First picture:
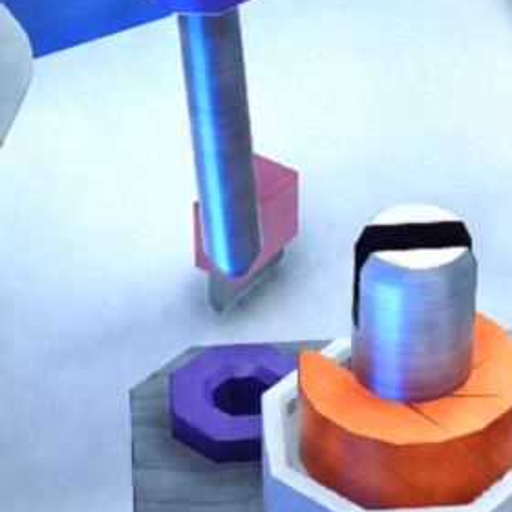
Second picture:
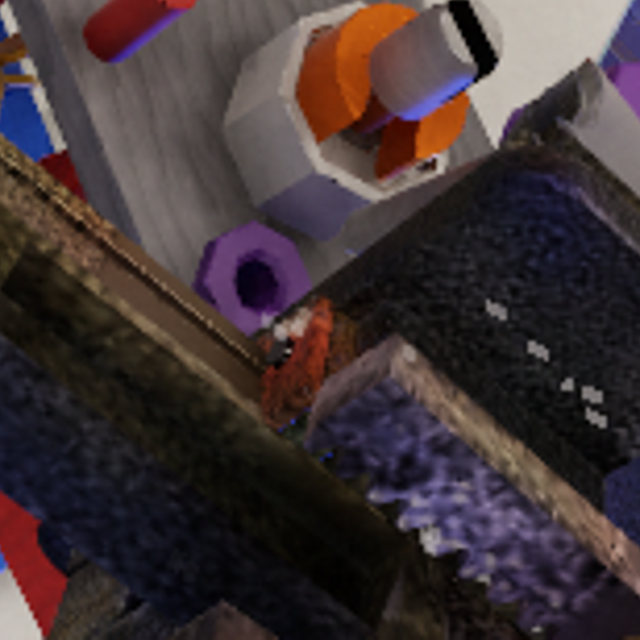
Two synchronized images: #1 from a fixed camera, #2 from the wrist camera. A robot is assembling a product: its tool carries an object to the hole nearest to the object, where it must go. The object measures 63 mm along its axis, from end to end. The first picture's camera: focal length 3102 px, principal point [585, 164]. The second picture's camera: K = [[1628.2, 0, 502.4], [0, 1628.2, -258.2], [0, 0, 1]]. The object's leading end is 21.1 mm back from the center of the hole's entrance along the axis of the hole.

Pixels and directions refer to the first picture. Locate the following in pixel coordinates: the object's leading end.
[235, 268]

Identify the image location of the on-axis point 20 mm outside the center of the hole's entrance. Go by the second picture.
[331, 243]

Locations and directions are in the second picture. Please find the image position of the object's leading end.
[349, 239]

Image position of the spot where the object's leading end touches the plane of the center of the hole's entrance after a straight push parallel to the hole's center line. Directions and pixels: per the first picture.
[238, 402]

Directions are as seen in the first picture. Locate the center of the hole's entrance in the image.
[242, 389]

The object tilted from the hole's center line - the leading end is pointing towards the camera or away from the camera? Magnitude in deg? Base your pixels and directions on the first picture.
away, 1 degree

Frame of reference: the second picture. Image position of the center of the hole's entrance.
[260, 282]

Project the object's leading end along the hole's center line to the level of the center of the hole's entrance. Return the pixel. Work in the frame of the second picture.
[273, 280]

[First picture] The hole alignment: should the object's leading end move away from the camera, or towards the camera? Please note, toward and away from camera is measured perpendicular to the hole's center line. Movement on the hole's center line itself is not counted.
away

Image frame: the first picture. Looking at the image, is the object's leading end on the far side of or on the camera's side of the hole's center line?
camera's side

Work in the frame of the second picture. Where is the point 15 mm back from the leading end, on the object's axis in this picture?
[412, 213]

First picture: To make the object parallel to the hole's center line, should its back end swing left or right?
right

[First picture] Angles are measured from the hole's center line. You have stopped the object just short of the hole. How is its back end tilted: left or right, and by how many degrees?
Left, 4°

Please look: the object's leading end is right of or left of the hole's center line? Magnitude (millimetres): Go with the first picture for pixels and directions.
left, 0.5 mm

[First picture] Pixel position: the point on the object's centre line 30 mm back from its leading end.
[213, 65]

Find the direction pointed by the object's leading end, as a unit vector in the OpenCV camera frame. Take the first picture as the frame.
[0.02, 0.79, 0.61]

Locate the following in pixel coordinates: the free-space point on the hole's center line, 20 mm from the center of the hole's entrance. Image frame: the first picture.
[240, 263]

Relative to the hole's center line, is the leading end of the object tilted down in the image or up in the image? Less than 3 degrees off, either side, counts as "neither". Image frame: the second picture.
up

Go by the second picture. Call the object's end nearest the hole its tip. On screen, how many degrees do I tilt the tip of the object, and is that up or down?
4°, down

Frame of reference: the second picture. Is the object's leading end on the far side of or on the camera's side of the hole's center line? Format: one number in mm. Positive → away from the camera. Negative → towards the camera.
2.3

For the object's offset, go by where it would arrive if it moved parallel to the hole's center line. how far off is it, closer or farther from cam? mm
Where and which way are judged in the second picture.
farther, 2.3 mm
